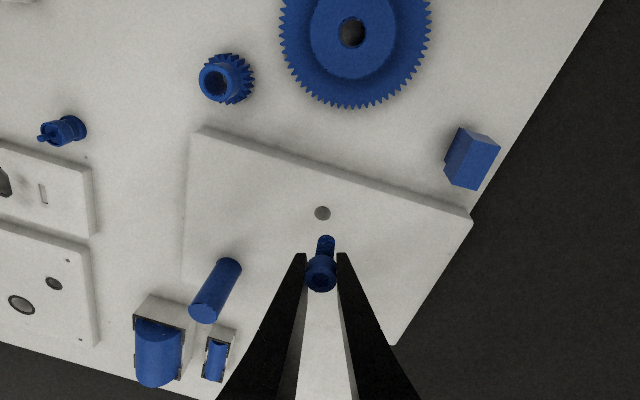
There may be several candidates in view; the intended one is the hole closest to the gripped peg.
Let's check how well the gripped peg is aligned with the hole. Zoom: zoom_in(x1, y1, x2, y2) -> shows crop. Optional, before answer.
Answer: zoom_in(290, 190, 410, 310)
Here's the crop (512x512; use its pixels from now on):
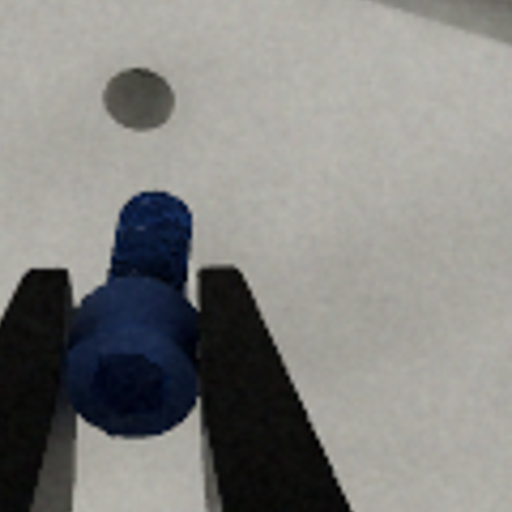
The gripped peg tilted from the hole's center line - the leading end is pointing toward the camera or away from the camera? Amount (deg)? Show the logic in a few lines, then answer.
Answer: Leading end at [155, 219]
20 mm back along its center line: [139, 326]
If it were straight, that would be at [134, 340]
The difference has a component of 14.8 px toward the camera
At about 8.0 px/mm, that's 14.8 / 8.0 = 1.8 mm
Its back end leans asin(1.8 / 20) = 5° that way, so its leading end points away from the camera
Answer: away, 5°
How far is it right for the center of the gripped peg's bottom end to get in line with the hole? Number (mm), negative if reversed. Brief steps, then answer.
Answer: Leading end at [155, 219], hole at [139, 100]
Gap along the axis ≈ 24.0 mm
Pushed straight in, it lands at [175, 107]
Its miss has a component of 37.5 px right
Scale that way ≈ 7.95 px/mm
Offset = 37.5 / 7.95 = 4.7 mm
Answer: -4.7
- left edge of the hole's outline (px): [104, 93]
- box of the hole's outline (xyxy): [104, 69, 174, 130]
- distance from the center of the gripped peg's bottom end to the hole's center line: 4.7 mm
